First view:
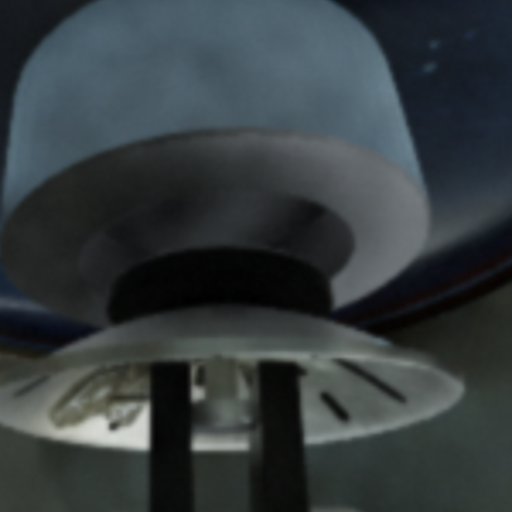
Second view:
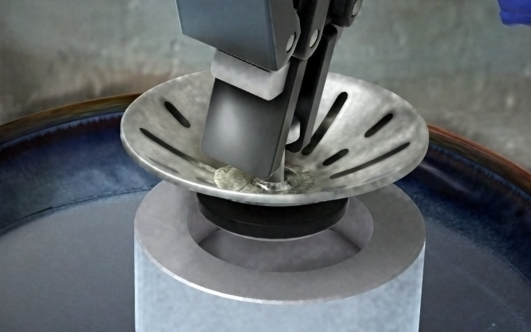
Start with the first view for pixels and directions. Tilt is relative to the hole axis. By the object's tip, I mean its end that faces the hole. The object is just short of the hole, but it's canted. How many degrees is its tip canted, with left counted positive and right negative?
-3°
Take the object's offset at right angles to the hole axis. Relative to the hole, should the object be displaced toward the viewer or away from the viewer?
Toward the viewer
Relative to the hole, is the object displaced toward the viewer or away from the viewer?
Away from the viewer
